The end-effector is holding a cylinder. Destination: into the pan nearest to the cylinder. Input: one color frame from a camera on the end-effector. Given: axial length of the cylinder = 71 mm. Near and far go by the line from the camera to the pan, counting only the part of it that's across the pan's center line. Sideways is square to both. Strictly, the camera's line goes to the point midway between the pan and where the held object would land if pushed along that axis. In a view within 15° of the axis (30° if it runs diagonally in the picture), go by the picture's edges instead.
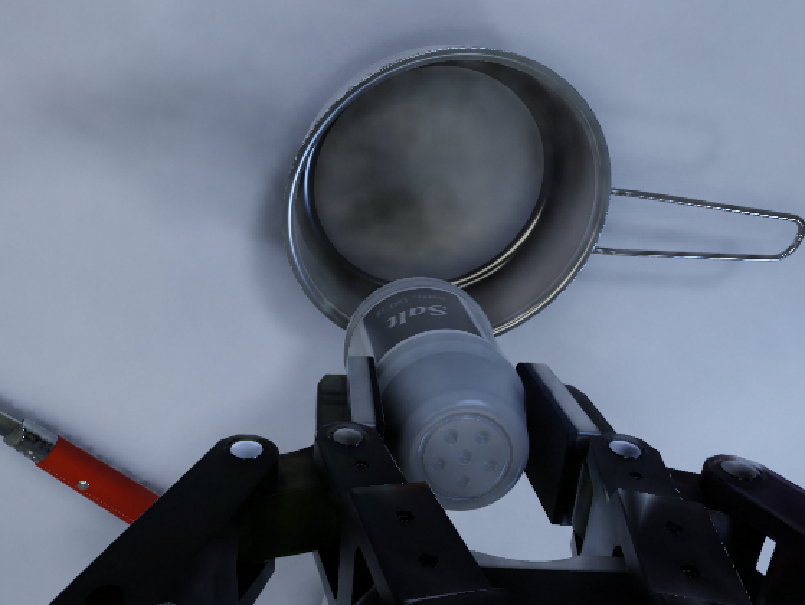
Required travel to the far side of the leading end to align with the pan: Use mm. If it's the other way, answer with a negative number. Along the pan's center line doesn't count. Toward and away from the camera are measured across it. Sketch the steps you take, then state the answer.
Leading end at x=416, y=348, pan at x=447, y=219
Gap along the axis ≈ 15.1 mm
Pushed straight in, it lands at x=408, y=321
Its miss has a component of 80.2 px to the far side
Scale that way ≈ 2.69 px/mm
Offset = 80.2 / 2.69 = 29.8 mm
Answer: -29.8
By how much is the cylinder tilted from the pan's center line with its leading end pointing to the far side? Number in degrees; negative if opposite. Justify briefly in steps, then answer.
If it were straight, the cylinder would be seen about 38° from end-on
It's seen about 20° from end-on
Its tail end leans 38 - 20 = 18° to the near side, so its leading end points to the far side
Answer: 18
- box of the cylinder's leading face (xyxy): [342, 276, 490, 417]
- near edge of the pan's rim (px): x=394, y=72
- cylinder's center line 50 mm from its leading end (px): x=446, y=415
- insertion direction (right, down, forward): [-0.07, -0.54, 0.84]
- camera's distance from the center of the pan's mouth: 20.7 cm
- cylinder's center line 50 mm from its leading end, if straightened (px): x=454, y=469
